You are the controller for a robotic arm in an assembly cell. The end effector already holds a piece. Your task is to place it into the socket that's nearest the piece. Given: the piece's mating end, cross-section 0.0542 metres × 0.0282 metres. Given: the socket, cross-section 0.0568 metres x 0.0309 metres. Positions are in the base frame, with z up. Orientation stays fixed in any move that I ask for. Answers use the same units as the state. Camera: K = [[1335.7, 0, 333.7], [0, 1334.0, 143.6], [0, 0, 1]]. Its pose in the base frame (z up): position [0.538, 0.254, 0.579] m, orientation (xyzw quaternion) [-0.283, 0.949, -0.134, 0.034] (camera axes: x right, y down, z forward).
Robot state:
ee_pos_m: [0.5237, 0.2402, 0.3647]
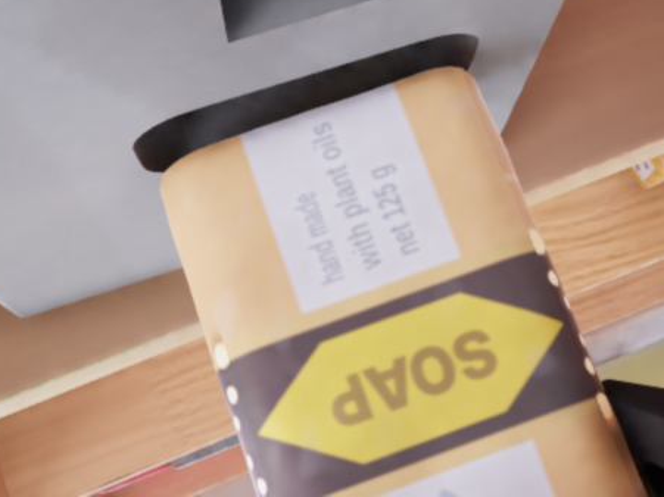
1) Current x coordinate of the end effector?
0.5237

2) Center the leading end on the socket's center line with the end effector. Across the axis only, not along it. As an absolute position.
[0.5238, 0.2404, 0.3702]
